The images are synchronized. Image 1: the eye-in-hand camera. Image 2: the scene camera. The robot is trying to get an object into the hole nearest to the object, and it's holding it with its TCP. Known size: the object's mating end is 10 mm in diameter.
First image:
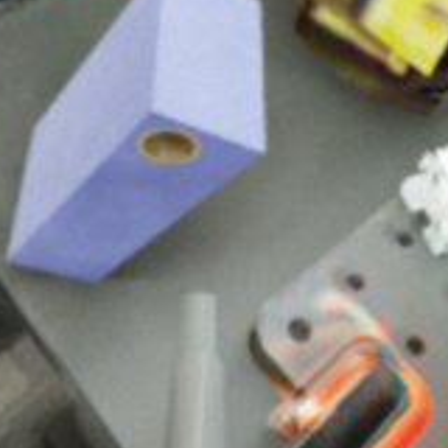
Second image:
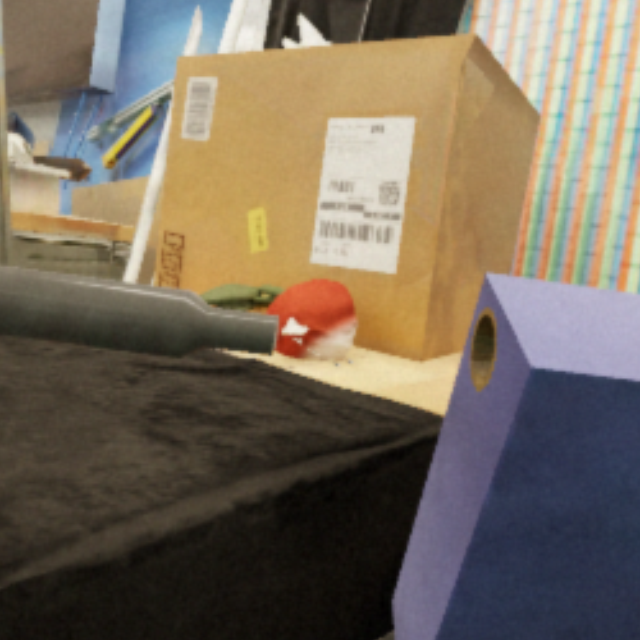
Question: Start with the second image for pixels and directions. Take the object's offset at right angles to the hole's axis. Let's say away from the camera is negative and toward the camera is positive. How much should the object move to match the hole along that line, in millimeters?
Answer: -7.9 mm
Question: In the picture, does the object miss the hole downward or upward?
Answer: It misses downward in the picture.
